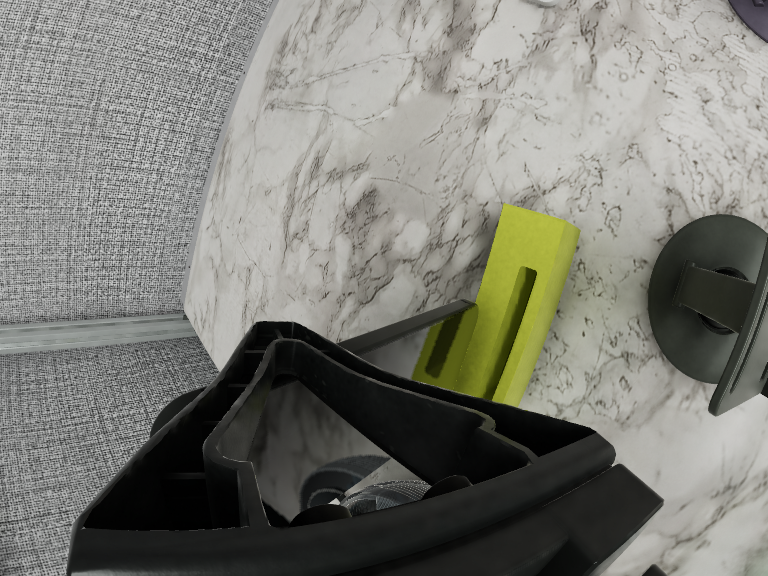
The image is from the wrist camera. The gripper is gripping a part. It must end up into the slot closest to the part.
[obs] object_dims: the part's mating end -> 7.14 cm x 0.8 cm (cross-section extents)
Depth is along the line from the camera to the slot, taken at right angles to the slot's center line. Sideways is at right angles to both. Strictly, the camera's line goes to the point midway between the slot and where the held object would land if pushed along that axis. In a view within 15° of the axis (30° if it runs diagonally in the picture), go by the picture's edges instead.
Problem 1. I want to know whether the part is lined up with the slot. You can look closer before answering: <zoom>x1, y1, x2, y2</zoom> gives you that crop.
<zoom>170, 130, 590, 550</zoom>
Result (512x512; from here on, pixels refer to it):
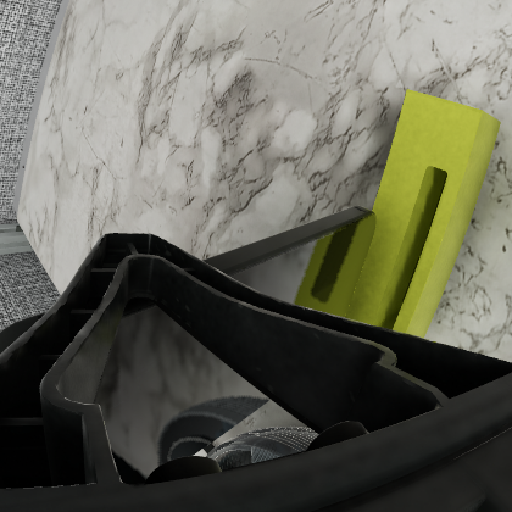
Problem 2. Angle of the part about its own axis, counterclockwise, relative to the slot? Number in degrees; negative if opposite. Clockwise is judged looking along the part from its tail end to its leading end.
-2
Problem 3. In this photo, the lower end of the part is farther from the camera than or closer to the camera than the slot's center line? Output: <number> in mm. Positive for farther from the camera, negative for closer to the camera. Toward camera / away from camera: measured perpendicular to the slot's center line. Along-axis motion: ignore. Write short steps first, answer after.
Leading end at [349, 281], slot at [408, 256]
Gap along the axis ≈ 4.5 mm
Pushed straight in, it lands at [354, 279]
Its miss has a component of 59.0 px farther from the camera
Scale that way ≈ 2.18 px/mm
Offset = 59.0 / 2.18 = 27.1 mm
Answer: 27.1
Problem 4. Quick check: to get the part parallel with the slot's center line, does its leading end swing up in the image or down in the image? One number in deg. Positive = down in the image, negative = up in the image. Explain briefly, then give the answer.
Leading end at [349, 281]
50 mm back along its center line: [279, 325]
If it were straight, that would be at [276, 310]
The difference has a component of 14.8 px down in the image
At about 3.02 px/mm, that's 14.8 / 3.02 = 4.9 mm
Its tail end leans asin(4.9 / 50) = 6° that way, so its leading end points up in the image
Answer: 6
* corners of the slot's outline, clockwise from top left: [427, 164], [448, 172], [388, 338], [370, 329]
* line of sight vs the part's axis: 33 deg
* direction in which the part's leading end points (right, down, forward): [0.61, -0.14, 0.78]
